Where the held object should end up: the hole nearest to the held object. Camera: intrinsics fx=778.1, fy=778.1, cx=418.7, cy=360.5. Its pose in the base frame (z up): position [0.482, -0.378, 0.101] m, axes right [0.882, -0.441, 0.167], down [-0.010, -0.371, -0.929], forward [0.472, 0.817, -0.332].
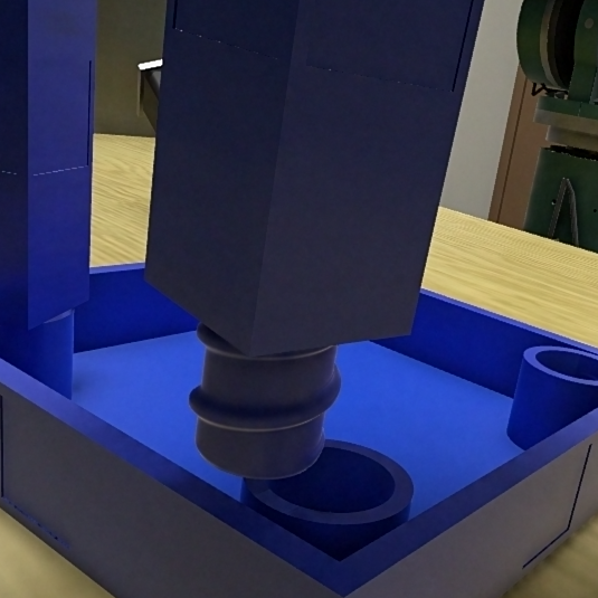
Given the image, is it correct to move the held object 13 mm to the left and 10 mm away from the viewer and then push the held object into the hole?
Not yet. That move goes the wrong way. Swing the held object's top 2° to the left and 3° away from the viewer, pivoting on its bottom. Move the held object 13 mm to the right and 10 mm away from the viewer. Then guide it straight in.

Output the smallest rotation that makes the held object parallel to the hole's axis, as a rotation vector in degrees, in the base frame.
[-3, -1, 0]

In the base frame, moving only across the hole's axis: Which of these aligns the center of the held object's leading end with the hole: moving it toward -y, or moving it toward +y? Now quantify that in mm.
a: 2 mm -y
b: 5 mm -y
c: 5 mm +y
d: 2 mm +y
c

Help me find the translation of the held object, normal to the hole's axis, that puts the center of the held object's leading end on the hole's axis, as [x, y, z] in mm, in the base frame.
[15.9, 5.0, 0.0]

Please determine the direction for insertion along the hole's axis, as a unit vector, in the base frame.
[0.00, 0.00, -1.00]

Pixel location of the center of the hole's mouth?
(329, 477)

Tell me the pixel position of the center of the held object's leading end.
(258, 448)

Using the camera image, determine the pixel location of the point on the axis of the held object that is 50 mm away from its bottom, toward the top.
(304, 144)

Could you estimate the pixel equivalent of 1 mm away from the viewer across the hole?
2.6

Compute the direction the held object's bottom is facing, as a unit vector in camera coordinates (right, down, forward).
[-0.21, 0.91, 0.37]

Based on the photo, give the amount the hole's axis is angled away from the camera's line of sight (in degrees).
61°

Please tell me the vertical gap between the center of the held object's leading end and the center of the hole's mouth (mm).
10 mm

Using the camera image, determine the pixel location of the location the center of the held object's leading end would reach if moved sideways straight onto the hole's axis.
(336, 430)

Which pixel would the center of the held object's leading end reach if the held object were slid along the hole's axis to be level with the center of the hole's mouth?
(252, 499)

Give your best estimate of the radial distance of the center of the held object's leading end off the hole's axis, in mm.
17 mm

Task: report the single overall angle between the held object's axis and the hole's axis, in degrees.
3°
